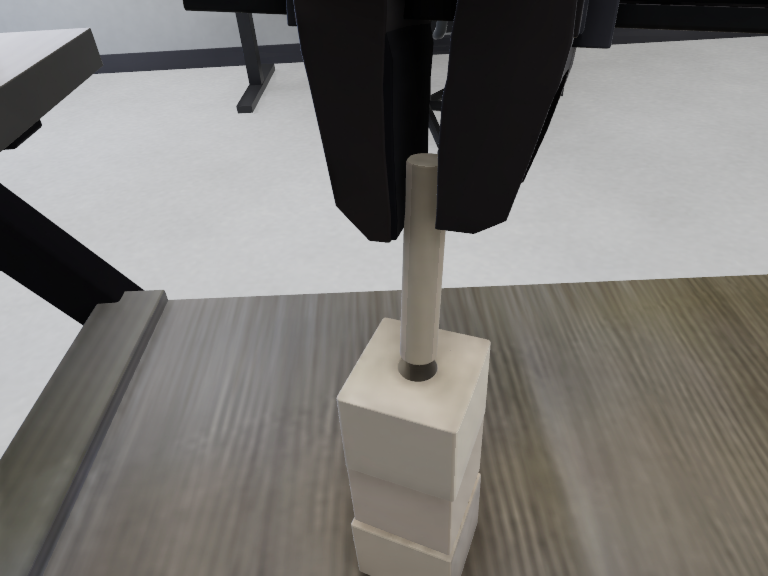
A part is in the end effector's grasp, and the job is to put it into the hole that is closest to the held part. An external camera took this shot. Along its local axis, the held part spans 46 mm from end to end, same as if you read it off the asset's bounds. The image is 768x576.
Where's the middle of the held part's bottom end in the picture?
(418, 354)

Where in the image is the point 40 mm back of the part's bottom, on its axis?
(426, 191)

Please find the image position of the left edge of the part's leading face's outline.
(399, 354)

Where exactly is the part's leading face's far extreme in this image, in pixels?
(417, 343)

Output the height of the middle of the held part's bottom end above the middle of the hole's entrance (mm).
4.2 mm

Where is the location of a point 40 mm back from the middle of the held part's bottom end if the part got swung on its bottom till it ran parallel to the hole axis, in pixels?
(414, 202)

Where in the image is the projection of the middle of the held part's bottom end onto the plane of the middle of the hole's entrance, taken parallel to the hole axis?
(418, 367)

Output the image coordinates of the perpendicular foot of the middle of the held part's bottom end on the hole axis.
(417, 353)

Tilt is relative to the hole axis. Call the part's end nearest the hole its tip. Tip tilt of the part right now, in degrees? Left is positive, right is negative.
+4°

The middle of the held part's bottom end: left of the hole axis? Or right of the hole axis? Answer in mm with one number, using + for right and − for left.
+0.2

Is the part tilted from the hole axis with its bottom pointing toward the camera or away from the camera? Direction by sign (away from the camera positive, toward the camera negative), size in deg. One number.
-8
